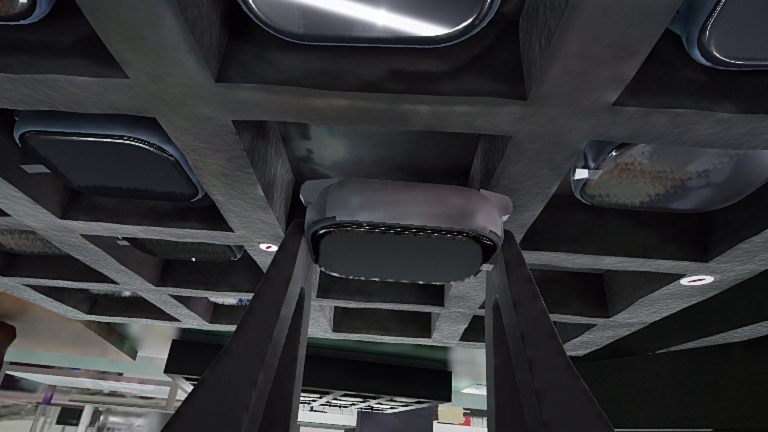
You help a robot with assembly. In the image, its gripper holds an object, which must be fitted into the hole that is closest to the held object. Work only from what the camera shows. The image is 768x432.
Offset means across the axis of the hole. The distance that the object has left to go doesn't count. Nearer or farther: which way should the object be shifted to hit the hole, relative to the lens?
Farther

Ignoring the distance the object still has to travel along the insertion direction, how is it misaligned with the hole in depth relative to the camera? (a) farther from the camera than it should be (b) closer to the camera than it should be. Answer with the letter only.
b

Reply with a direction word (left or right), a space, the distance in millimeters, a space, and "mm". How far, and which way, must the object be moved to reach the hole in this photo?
left 7.9 mm
